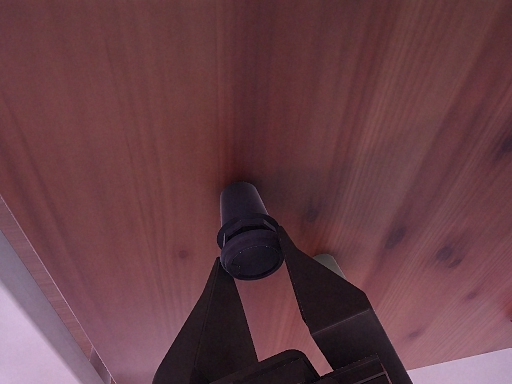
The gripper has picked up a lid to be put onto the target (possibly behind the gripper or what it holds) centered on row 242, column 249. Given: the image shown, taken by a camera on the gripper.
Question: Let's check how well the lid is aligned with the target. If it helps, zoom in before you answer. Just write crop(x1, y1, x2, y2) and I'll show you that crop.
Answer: crop(180, 170, 300, 290)
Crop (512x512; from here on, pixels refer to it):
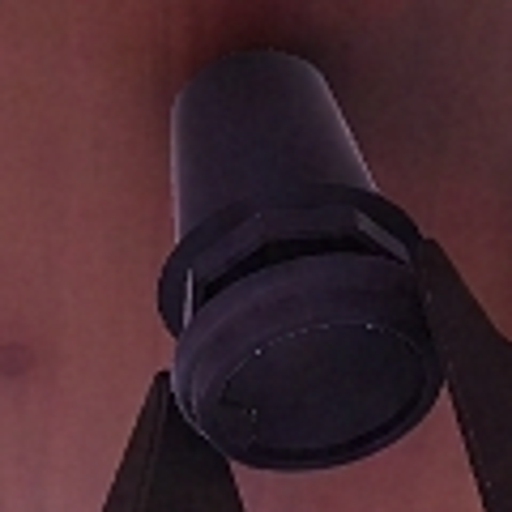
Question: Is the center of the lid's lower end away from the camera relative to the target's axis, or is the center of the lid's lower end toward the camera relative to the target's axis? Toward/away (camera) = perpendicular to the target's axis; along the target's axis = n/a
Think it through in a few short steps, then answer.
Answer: Leading end at (312, 352), target at (298, 308)
Gap along the axis ≈ 5.7 mm
Pushed straight on, it lands at (303, 317)
Its miss has a component of 11.0 px away from the camera
Scale that way ≈ 4.94 px/mm
Offset = 11.0 / 4.94 = 2.2 mm
Answer: away
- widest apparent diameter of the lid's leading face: 286 px
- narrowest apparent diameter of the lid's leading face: 179 px
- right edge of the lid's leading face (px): (450, 316)
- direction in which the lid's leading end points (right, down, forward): [-0.20, -0.63, 0.75]
